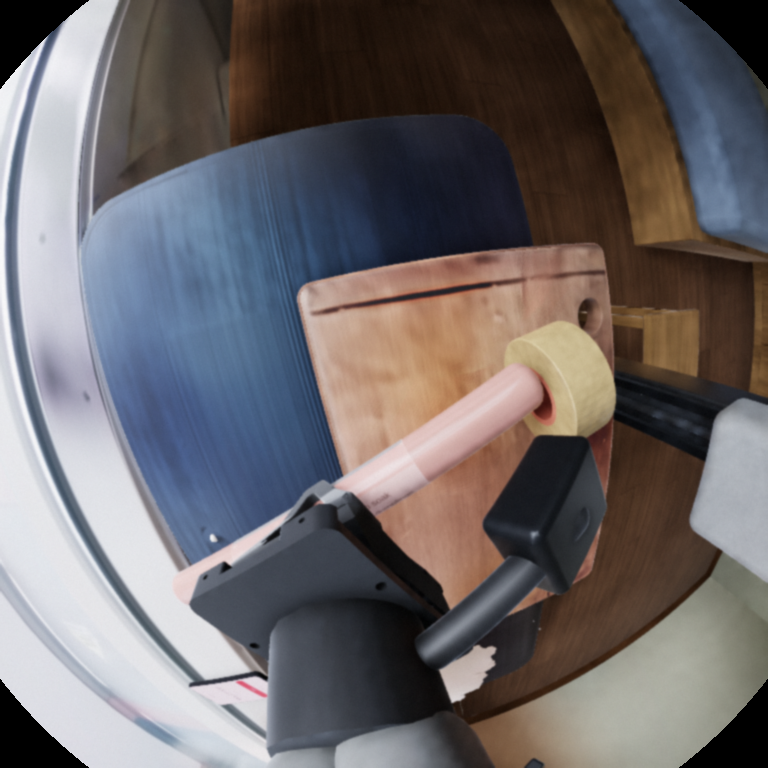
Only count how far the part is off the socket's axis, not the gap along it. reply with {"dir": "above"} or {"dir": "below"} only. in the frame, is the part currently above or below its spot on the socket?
{"dir": "above"}
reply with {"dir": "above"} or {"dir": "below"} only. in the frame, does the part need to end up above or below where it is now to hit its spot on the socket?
{"dir": "below"}
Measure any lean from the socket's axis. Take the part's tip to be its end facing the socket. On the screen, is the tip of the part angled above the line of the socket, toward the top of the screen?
Yes
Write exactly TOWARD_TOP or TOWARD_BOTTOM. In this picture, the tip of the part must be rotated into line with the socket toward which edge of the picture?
TOWARD_BOTTOM
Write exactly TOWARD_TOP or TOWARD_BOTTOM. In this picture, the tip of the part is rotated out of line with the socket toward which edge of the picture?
TOWARD_TOP
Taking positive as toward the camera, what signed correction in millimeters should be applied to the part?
-13 mm
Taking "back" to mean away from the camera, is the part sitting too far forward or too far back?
too far forward
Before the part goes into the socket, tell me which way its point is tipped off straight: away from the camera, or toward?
Toward
